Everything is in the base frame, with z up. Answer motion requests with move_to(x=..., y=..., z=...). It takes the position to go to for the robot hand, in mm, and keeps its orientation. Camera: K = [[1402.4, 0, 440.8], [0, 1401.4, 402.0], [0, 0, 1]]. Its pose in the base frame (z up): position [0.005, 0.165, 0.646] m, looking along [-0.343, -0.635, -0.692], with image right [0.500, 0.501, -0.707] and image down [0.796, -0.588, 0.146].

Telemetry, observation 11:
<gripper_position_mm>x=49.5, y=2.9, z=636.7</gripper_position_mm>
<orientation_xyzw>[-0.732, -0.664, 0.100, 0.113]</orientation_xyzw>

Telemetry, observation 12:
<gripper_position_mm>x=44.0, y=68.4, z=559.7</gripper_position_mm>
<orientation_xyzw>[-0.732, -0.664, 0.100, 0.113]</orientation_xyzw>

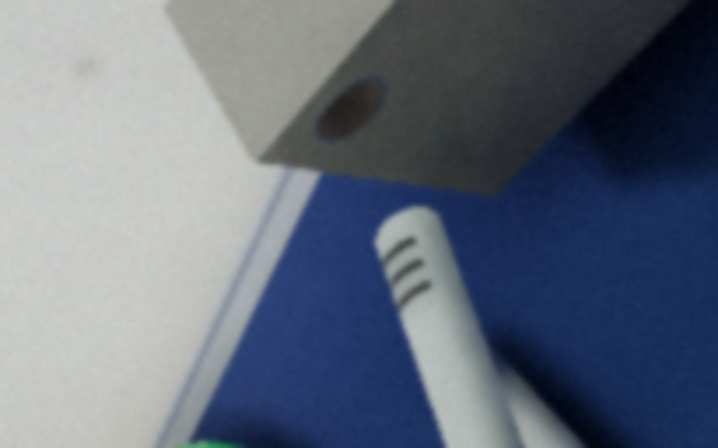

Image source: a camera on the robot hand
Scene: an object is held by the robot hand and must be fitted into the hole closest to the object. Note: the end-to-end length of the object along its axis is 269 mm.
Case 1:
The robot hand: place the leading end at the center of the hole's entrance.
move_to(x=26.0, y=66.8, z=554.6)
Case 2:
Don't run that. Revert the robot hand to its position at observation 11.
move_to(x=49.5, y=2.9, z=636.7)
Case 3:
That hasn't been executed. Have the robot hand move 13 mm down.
move_to(x=44.0, y=68.4, z=546.7)
